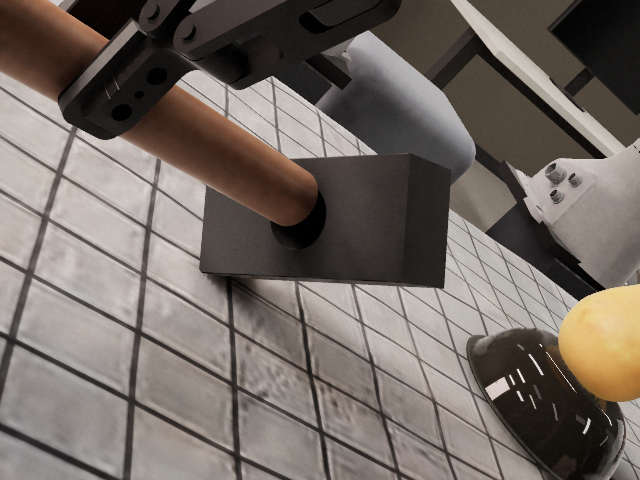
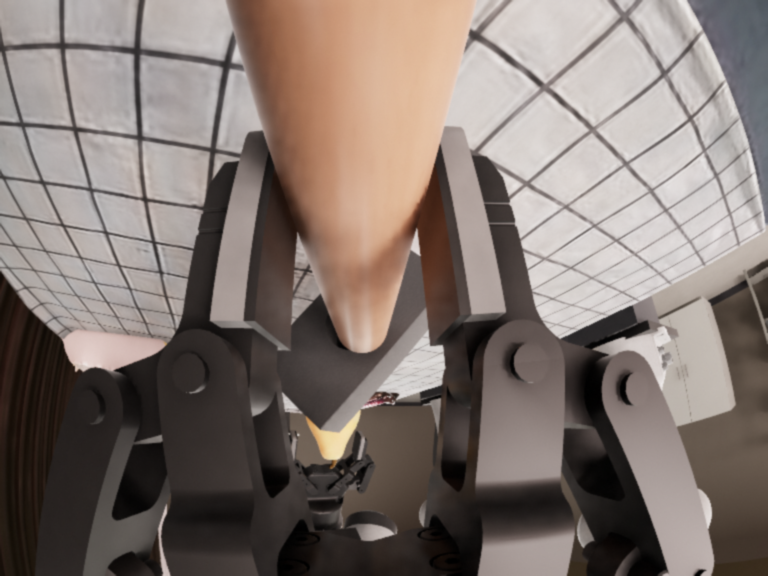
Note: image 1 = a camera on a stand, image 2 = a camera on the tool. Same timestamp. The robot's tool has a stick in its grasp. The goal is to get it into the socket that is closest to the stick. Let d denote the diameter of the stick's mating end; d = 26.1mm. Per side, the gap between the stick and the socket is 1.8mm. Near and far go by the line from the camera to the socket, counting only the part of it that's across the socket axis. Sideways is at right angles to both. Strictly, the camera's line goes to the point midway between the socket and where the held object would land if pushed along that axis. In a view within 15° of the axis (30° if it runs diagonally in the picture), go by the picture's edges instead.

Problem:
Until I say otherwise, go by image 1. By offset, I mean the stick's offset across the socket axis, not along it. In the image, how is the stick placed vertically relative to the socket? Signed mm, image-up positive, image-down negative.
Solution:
+6.8 mm
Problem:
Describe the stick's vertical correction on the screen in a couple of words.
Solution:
Move it down
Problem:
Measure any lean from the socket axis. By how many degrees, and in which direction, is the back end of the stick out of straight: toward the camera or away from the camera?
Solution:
4°, away from the camera
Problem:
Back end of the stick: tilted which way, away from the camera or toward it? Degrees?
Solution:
Away from the camera, 4°
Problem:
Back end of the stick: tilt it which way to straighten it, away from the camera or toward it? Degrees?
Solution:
Toward the camera, 4°
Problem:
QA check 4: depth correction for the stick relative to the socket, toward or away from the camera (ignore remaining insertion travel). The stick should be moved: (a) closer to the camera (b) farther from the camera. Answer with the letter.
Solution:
a
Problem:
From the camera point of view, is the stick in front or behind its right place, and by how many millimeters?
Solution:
Behind, 2.0 mm
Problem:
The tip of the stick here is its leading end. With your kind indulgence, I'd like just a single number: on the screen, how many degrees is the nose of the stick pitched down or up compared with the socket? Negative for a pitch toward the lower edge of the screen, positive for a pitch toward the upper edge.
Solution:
-11°
